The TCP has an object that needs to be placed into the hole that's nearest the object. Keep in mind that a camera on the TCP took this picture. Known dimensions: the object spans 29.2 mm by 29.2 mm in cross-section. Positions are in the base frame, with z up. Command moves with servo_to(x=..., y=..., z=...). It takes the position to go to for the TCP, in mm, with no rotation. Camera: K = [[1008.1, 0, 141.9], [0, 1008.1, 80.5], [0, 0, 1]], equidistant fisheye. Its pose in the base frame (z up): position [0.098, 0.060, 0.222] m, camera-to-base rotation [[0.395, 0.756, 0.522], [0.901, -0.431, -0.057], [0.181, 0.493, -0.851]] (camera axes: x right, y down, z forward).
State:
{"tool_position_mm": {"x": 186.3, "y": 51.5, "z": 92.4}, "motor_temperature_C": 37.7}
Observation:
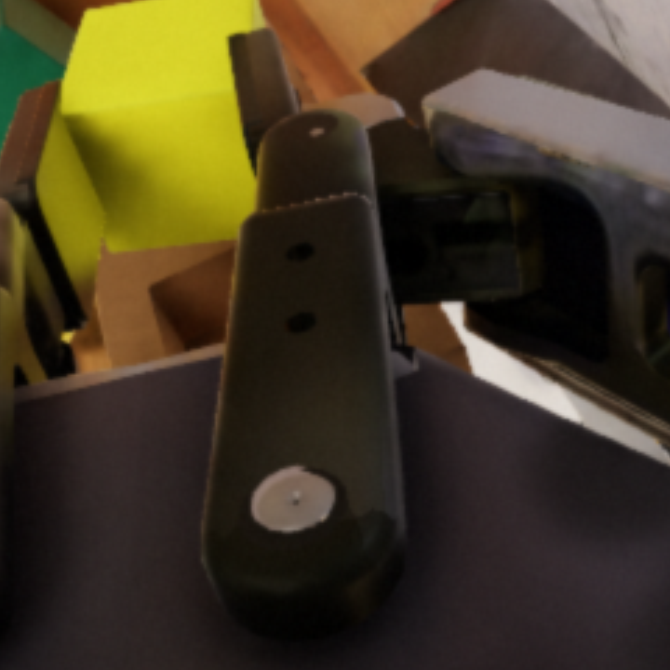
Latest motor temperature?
37.7 C
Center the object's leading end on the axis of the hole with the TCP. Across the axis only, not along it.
servo_to(x=186.3, y=51.0, z=106.8)
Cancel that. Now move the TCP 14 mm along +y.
servo_to(x=186.3, y=65.5, z=92.4)
